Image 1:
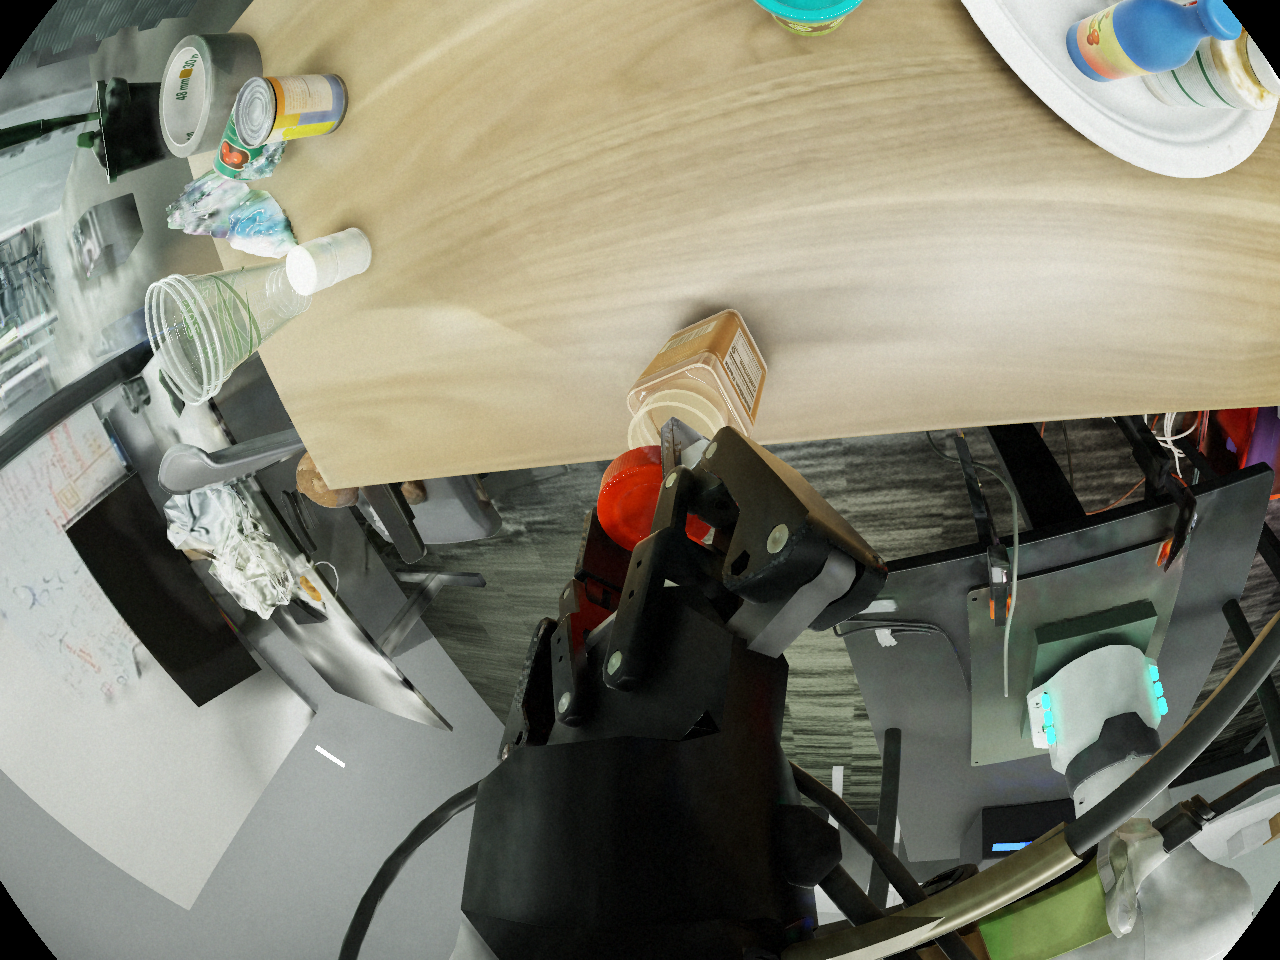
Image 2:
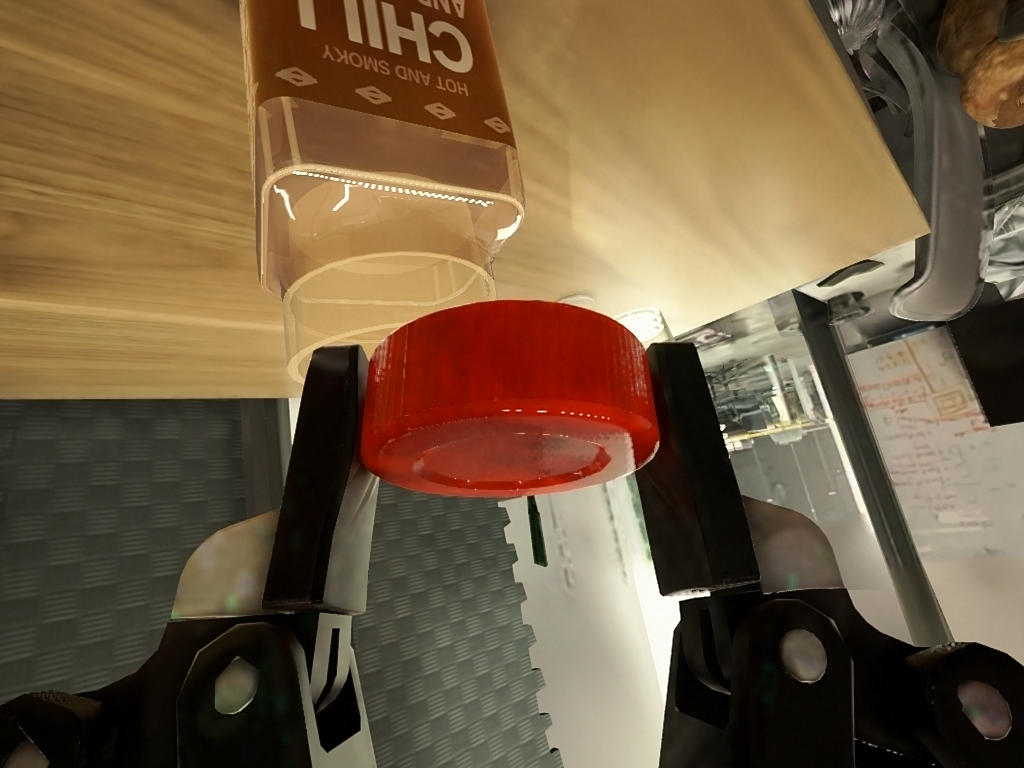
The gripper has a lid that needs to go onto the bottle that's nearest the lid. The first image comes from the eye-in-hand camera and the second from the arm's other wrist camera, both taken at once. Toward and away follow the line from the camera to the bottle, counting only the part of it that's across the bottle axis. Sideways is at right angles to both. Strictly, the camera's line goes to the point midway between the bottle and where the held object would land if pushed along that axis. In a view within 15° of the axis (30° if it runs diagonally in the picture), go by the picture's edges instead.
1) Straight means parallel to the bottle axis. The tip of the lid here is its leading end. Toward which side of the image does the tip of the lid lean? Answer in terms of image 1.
Left
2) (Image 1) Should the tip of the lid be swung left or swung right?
It should be swung right.
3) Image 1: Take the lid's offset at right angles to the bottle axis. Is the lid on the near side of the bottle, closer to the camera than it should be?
No
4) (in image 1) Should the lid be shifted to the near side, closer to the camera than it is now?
Yes
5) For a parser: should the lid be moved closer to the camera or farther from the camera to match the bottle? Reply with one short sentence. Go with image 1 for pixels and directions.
It should be moved closer to the camera.
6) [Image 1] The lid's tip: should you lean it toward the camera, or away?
toward
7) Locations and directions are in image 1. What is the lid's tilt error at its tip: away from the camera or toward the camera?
The tip is off by 6° away from the camera.
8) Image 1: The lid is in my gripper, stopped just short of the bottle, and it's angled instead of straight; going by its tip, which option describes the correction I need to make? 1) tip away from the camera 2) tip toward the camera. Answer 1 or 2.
2
